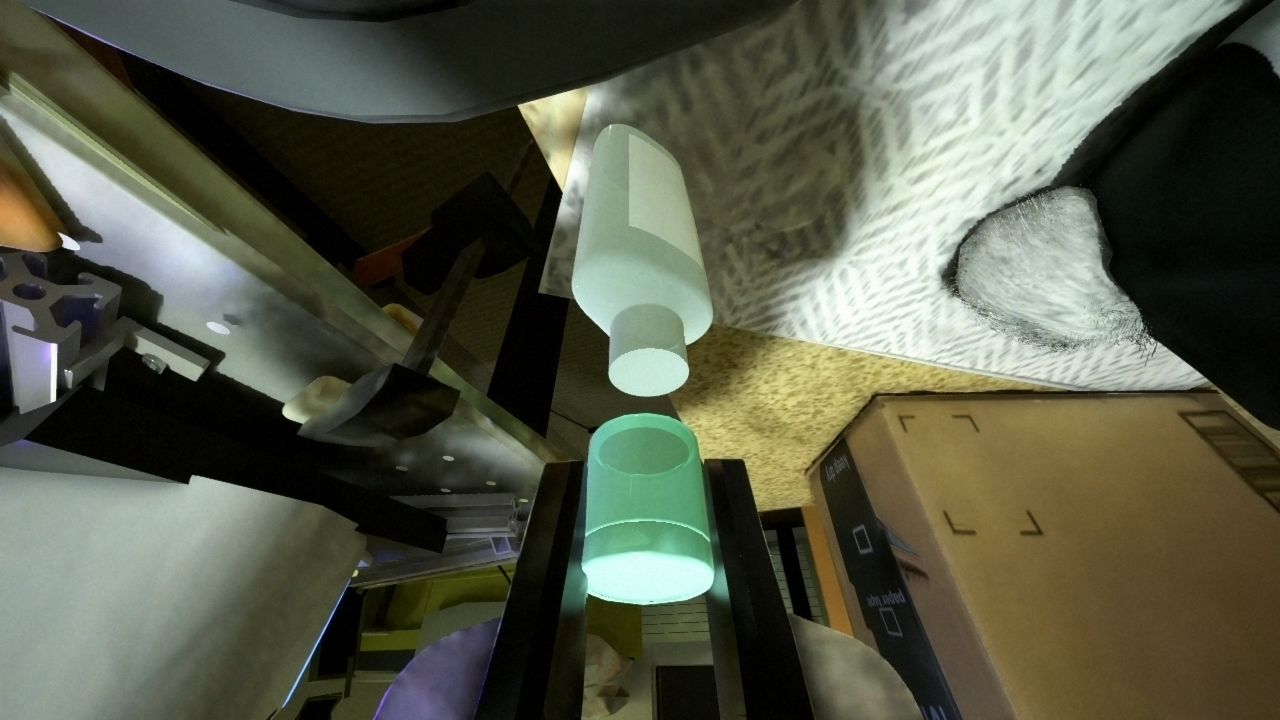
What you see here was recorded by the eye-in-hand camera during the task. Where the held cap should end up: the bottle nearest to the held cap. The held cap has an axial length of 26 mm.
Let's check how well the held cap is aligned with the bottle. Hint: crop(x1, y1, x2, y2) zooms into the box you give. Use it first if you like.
crop(440, 230, 870, 660)
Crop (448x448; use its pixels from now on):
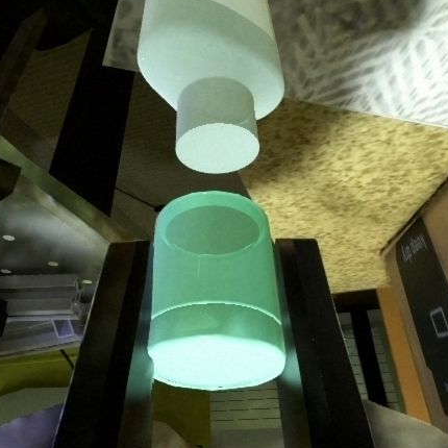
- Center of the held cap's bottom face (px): (212, 226)
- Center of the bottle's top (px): (217, 150)
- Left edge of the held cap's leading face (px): (156, 227)
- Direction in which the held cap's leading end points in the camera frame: [0.00, -0.66, 0.75]
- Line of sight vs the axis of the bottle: 53°
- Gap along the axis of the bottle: 14.0 mm
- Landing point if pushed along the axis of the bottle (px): (210, 168)
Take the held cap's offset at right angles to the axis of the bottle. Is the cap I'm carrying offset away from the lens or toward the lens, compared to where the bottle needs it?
It's offset away from the lens.
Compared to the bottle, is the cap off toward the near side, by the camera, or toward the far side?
Toward the far side, 6.6 mm.
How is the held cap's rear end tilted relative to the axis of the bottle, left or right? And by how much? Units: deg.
Left, 1°
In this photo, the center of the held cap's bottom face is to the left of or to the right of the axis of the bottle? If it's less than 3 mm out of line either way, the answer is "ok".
ok
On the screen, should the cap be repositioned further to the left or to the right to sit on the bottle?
It should be repositioned further to the right.
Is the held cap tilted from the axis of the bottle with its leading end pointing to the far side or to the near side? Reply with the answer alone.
Far side
